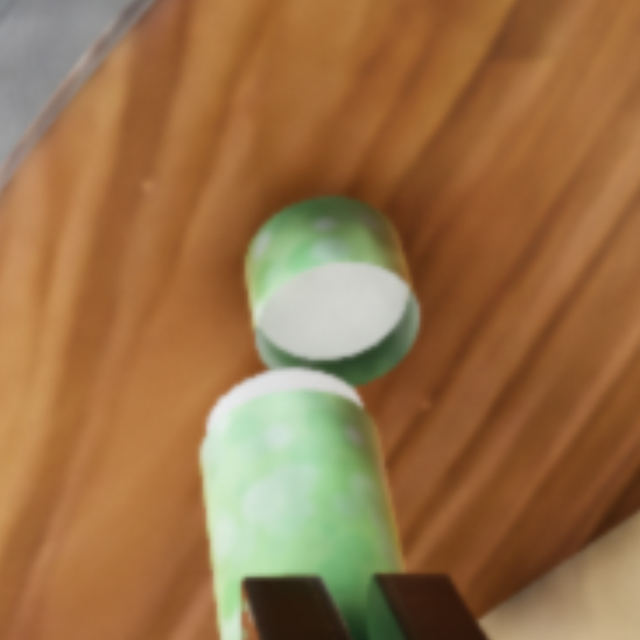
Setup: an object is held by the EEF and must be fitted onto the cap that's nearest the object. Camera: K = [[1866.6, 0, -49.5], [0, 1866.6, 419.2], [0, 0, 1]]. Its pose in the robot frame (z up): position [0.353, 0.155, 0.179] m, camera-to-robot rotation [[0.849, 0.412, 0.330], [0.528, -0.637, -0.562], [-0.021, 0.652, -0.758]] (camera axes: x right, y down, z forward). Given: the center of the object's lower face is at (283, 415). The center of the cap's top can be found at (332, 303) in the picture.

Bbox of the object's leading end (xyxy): [206, 361, 362, 466]
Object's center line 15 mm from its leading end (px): (302, 528)
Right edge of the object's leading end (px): (362, 401)
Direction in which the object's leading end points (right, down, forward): [0.00, -0.74, 0.67]
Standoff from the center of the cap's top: 22.2 mm
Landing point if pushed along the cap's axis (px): (261, 287)
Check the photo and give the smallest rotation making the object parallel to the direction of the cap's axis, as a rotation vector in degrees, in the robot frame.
[-6, -5, 0]
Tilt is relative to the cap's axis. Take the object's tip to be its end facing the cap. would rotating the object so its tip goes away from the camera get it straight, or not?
yes
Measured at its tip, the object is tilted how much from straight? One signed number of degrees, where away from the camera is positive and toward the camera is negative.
-8°
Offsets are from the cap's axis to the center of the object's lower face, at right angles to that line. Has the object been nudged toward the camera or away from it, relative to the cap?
Toward it
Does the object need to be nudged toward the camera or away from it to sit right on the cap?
Away from it
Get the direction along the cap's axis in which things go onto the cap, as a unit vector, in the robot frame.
[0.00, 0.00, -1.00]
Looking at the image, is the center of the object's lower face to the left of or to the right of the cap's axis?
Left
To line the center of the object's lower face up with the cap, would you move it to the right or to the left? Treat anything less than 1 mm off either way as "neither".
Right
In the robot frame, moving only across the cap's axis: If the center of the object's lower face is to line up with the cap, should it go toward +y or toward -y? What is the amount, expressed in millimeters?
+y, 2.6 mm
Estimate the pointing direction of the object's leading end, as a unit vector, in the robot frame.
[-0.09, 0.10, -0.99]
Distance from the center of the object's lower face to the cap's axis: 8.5 mm
